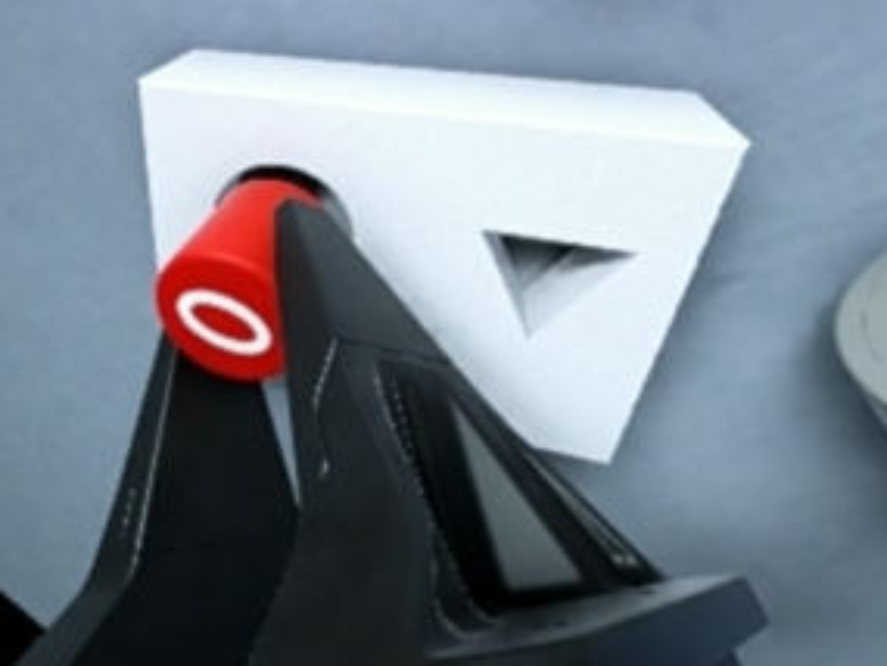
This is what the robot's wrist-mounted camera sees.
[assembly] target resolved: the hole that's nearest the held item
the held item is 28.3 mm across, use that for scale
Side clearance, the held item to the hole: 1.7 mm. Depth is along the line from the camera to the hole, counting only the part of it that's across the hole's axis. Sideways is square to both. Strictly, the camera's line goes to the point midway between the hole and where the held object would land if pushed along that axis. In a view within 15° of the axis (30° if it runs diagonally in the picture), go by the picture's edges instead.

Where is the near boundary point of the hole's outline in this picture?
[314, 175]

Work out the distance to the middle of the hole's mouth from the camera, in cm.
12.7 cm

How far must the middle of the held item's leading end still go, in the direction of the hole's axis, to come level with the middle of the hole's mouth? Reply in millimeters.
3 mm

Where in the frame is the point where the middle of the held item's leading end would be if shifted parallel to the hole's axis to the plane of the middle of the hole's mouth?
[282, 231]

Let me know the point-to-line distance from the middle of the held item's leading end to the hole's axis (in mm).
0
